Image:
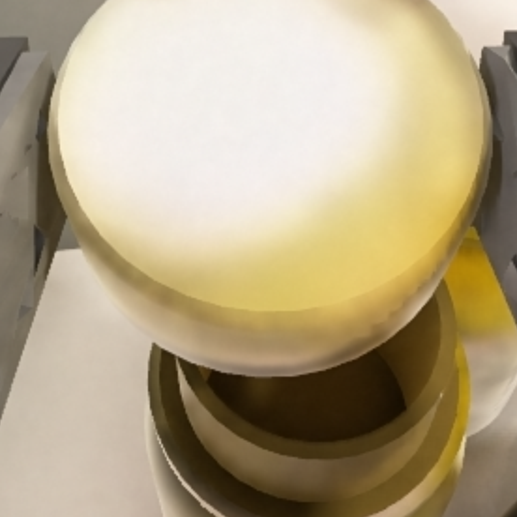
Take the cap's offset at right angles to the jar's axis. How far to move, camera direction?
4 mm toward the camera.

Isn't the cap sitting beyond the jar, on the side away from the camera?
Yes

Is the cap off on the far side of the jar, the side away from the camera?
Yes

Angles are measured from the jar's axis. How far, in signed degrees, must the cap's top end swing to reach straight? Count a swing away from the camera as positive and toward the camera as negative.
+13°

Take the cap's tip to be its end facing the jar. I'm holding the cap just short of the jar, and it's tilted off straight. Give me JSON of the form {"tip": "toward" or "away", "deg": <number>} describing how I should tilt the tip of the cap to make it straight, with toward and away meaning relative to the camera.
{"tip": "toward", "deg": 13}

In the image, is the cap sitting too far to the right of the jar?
No
